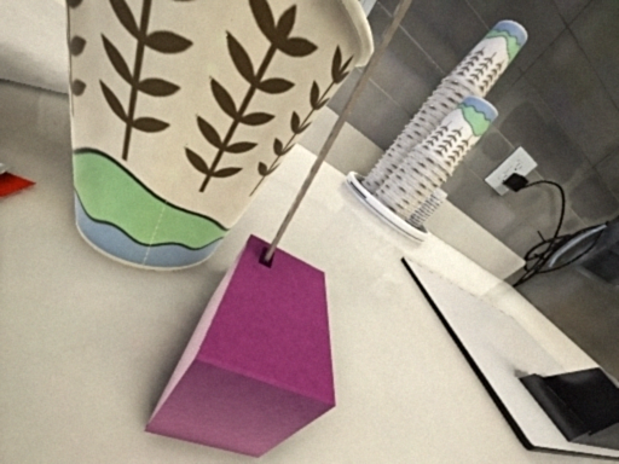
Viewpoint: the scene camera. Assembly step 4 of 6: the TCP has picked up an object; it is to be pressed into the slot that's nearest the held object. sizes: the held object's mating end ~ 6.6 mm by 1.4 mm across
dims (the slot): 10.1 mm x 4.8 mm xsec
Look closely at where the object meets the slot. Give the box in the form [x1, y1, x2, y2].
[220, 190, 350, 320]
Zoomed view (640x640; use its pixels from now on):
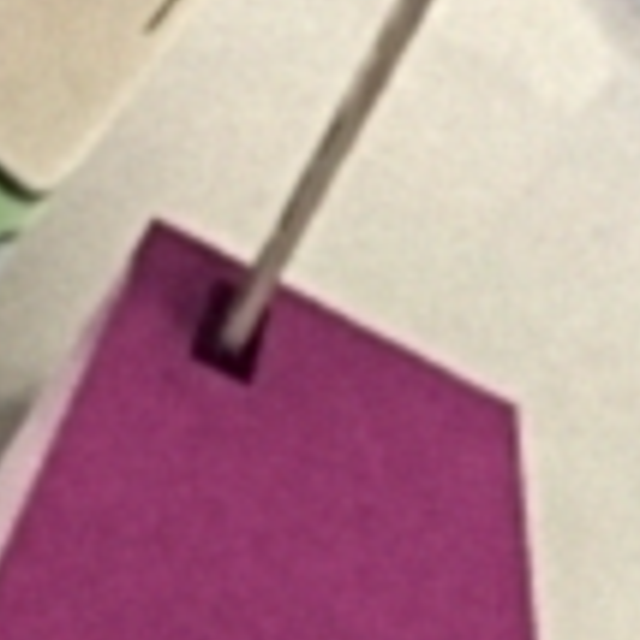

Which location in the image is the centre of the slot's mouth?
(231, 329)

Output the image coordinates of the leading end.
(228, 338)

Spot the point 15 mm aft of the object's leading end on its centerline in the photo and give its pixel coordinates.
(318, 175)

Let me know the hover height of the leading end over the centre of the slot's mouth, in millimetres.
1.3

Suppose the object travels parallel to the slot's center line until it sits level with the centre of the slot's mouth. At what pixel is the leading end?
(219, 351)

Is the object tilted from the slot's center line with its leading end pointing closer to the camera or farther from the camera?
farther

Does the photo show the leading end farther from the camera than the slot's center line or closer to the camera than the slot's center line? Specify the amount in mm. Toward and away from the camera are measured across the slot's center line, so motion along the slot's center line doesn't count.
3.0 mm closer

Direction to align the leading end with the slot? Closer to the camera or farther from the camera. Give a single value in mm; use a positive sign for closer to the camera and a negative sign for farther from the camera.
-3.0

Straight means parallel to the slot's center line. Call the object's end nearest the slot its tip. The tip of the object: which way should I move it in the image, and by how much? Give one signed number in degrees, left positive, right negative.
5°

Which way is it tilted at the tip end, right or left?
right
